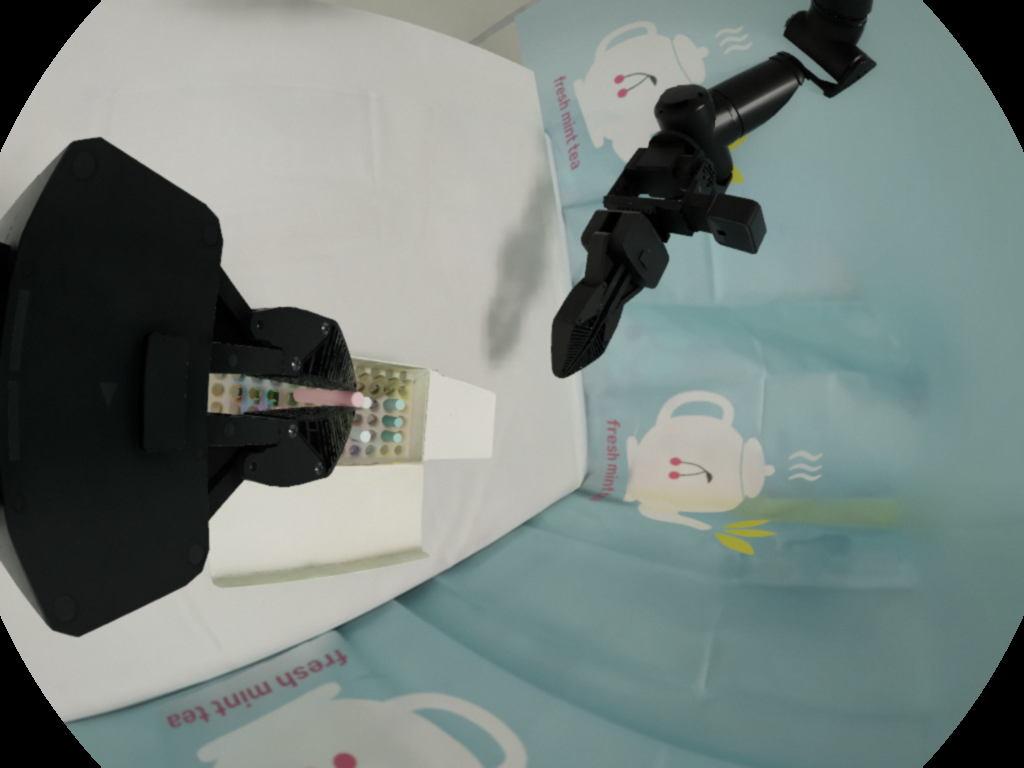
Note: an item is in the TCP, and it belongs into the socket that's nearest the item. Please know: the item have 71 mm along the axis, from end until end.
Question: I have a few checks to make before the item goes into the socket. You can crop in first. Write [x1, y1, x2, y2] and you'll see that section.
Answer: [250, 350, 350, 450]
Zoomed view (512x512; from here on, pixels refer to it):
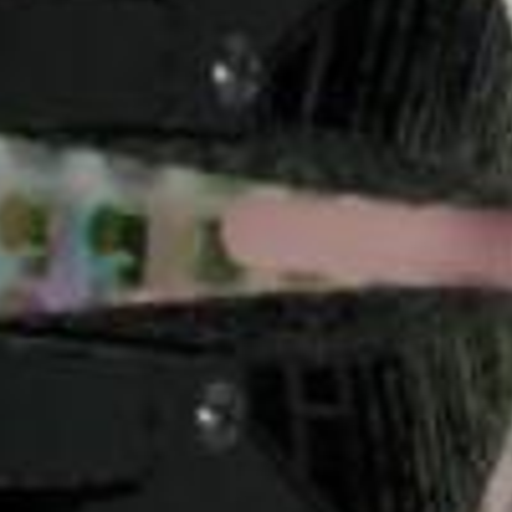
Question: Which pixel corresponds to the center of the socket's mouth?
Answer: [210, 241]
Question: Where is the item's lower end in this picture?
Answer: [251, 232]
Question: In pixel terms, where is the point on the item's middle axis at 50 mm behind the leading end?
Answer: [448, 246]
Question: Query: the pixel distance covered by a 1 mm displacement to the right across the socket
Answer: 6.6
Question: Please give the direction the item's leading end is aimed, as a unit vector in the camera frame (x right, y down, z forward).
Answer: [-0.84, -0.01, 0.55]
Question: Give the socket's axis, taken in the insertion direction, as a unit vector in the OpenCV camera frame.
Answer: [-0.74, 0.00, 0.68]
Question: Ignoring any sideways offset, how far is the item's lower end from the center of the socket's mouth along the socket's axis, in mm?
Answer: Can't tell exactly from nearly end-on: roughly 18 to 47 mm. A look from the side would settle it.
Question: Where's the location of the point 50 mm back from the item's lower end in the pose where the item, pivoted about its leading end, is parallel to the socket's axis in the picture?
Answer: [380, 245]
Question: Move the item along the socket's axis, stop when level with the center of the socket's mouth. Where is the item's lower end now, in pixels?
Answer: [195, 226]
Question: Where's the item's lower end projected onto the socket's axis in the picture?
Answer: [268, 249]
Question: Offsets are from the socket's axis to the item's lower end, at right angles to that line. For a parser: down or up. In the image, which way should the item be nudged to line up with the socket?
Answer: down
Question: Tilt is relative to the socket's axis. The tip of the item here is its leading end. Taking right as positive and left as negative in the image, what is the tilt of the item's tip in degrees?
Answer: -9°
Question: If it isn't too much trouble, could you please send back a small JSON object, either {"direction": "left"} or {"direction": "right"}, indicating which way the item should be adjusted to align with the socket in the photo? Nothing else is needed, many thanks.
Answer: {"direction": "right"}
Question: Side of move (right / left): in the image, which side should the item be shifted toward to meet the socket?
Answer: Right
